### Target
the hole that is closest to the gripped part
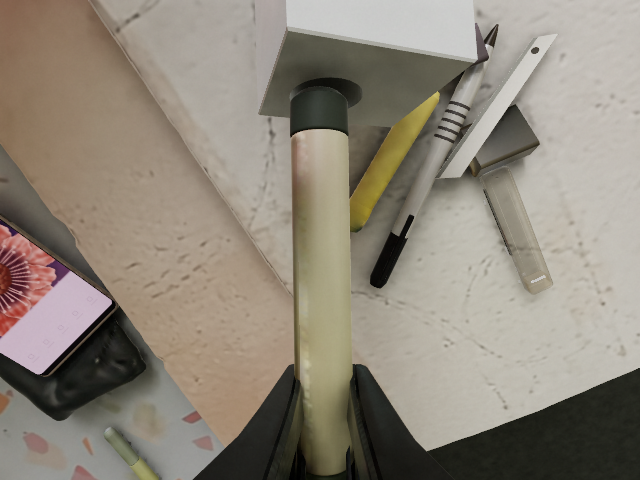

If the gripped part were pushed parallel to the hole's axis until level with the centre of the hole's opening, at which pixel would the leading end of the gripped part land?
[318, 80]
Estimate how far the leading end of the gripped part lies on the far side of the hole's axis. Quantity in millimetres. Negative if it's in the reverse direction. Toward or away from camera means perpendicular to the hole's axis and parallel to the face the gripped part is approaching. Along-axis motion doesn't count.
-9
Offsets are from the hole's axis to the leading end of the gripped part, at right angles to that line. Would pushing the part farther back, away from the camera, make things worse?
No
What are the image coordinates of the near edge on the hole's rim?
[325, 77]
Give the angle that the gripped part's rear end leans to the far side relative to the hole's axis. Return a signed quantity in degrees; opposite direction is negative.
+3
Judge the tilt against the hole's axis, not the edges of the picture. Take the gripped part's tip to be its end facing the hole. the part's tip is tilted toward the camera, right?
yes
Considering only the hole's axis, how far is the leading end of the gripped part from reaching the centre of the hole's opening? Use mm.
4 mm
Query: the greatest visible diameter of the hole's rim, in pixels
73
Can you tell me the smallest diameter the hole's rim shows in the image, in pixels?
35
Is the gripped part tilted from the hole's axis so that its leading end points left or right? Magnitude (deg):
1° right
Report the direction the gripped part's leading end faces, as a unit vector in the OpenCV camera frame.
[-0.02, -1.00, 0.02]
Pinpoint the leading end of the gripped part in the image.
[318, 95]
